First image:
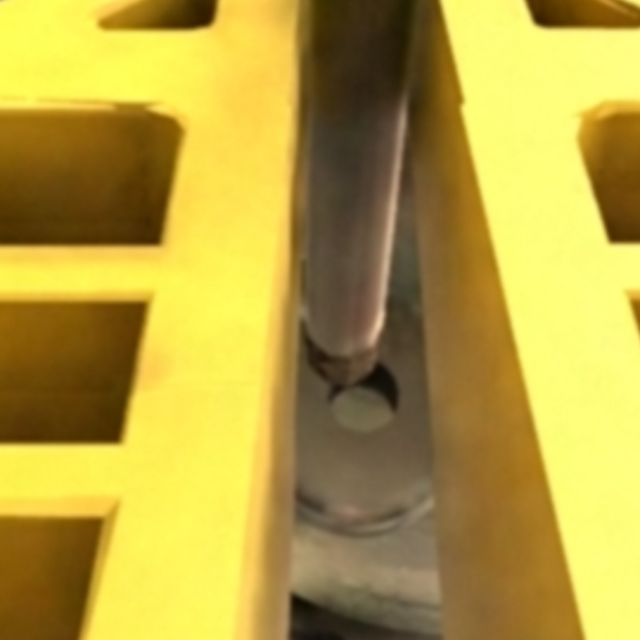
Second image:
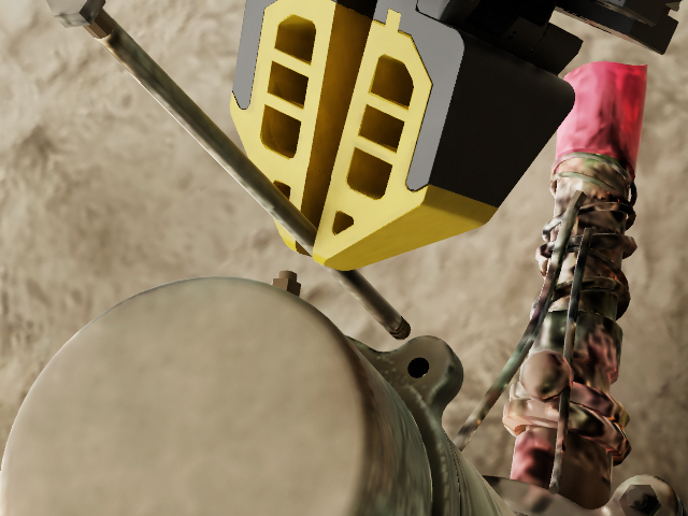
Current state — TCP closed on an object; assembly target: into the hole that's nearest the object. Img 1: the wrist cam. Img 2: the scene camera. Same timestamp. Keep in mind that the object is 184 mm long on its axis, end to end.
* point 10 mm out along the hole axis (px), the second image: [406, 353]
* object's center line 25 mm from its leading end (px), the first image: [348, 232]
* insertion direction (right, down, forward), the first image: [0.00, 0.48, 0.88]
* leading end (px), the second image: [401, 331]
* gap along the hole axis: 22.6 mm
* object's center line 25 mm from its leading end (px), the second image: [366, 295]
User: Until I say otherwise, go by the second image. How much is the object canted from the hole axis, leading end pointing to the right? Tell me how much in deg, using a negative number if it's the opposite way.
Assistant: 2
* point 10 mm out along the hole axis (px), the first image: [366, 365]
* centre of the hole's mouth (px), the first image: [363, 394]
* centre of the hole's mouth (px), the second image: [418, 367]
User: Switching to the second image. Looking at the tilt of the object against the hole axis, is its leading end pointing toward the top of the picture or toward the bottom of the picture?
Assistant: up
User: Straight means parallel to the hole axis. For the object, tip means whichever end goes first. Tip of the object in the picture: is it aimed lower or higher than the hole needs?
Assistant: higher
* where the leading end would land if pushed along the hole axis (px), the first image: [336, 420]
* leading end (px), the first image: [341, 351]
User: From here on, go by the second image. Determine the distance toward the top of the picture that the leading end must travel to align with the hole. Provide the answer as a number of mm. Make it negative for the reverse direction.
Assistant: -0.4
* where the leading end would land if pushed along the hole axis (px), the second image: [429, 364]
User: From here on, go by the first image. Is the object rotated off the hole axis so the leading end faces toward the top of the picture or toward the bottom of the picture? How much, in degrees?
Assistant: down, 3°
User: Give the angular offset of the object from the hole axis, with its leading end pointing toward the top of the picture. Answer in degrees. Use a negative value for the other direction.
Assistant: -3
